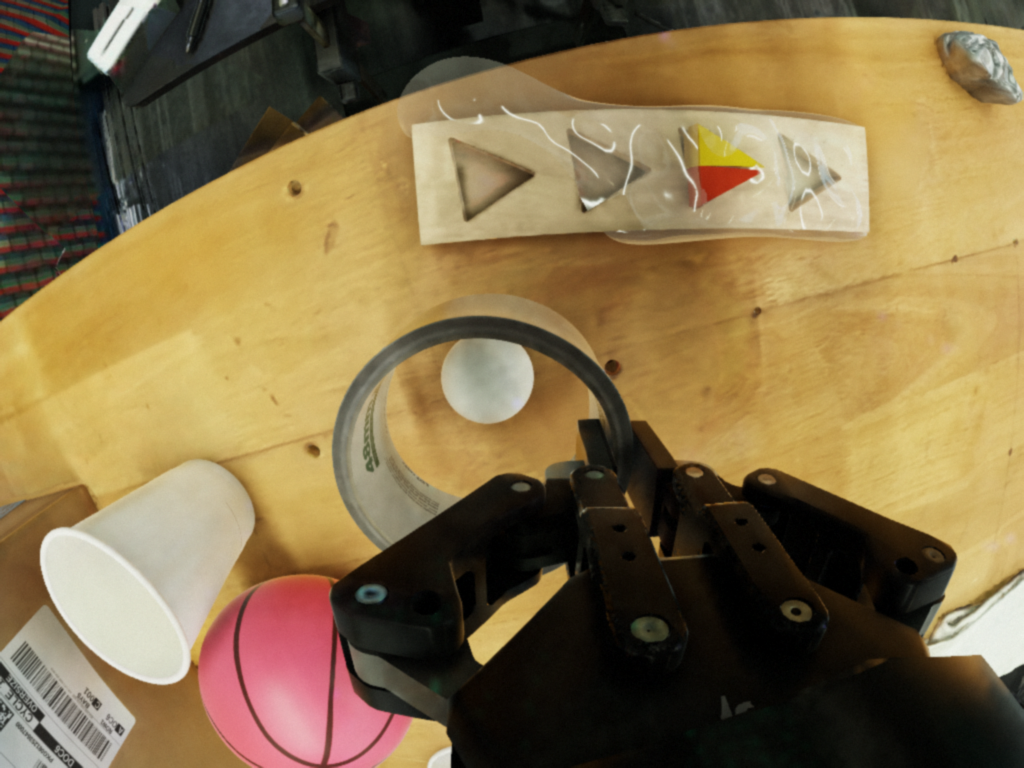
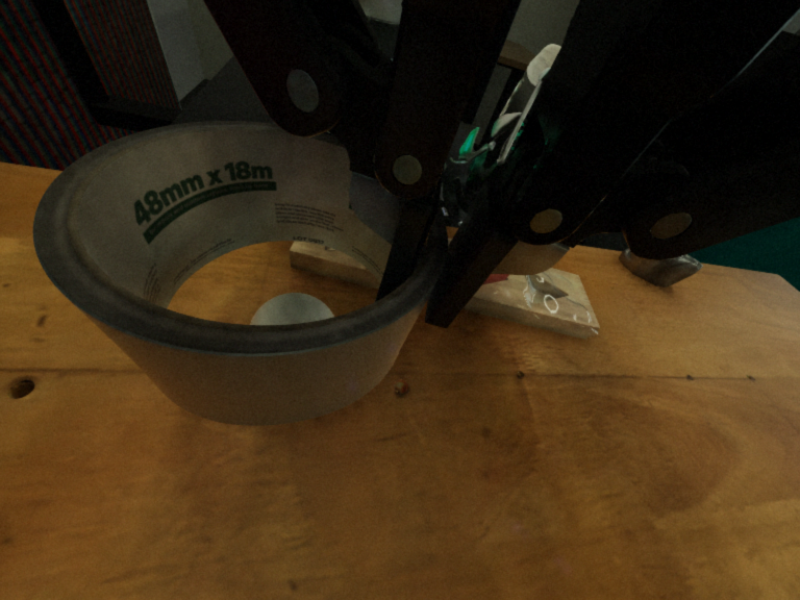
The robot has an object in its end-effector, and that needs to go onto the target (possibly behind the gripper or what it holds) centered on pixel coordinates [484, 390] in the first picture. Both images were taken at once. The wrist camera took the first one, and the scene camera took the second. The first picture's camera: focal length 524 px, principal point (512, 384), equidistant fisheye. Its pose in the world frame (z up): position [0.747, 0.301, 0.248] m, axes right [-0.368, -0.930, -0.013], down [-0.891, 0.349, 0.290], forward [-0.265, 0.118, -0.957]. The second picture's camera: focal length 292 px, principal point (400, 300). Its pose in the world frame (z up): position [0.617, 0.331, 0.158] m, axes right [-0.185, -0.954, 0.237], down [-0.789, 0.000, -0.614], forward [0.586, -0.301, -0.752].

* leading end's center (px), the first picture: (485, 410)
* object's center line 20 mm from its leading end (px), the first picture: (482, 429)
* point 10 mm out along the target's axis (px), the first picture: (482, 398)
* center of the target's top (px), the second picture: (293, 310)
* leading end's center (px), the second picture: (289, 306)
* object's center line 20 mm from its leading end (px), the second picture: (287, 270)
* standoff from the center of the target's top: 9.5 mm
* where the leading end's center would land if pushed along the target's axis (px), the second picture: (290, 319)
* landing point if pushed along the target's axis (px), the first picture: (486, 402)

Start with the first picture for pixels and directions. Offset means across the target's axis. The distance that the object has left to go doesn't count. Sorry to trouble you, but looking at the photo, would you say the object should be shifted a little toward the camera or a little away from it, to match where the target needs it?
toward

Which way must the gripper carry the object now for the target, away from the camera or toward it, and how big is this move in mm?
Toward the camera, 4.4 mm.

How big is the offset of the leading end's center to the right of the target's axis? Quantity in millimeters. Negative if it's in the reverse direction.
1.7

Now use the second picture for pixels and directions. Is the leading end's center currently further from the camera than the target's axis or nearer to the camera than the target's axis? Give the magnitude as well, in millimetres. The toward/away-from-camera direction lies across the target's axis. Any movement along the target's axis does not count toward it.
nearer, 4.5 mm

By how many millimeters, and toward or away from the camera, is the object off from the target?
4.5 mm toward the camera.
